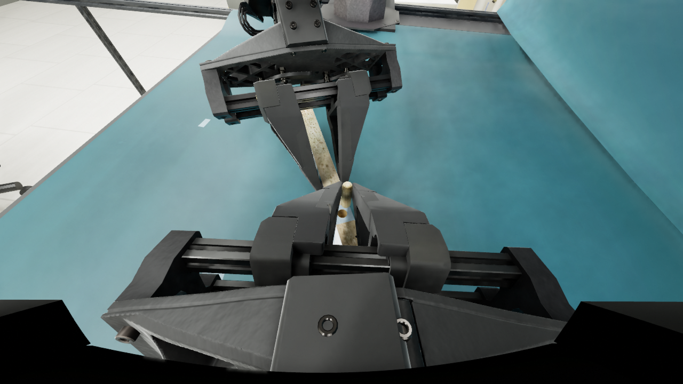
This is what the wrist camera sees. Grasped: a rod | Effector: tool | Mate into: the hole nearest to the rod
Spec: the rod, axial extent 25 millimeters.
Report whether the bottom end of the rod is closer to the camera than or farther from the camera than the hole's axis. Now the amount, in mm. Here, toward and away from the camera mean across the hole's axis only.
5.1 mm farther
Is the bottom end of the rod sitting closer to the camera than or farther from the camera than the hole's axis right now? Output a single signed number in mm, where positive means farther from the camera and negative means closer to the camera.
+5.1
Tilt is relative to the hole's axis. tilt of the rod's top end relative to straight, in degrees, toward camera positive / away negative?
-4°
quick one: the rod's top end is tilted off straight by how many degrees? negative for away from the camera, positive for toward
-4°
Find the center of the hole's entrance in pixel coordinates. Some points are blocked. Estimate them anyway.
(342, 213)
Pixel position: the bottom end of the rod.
(345, 204)
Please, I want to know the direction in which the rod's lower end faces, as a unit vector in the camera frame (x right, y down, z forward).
[-0.04, 0.64, 0.77]
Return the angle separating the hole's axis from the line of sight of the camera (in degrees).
31
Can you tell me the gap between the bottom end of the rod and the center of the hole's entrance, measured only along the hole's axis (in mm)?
5.6
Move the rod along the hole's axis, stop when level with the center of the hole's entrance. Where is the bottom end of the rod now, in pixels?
(345, 208)
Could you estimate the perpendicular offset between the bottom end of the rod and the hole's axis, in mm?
5.6
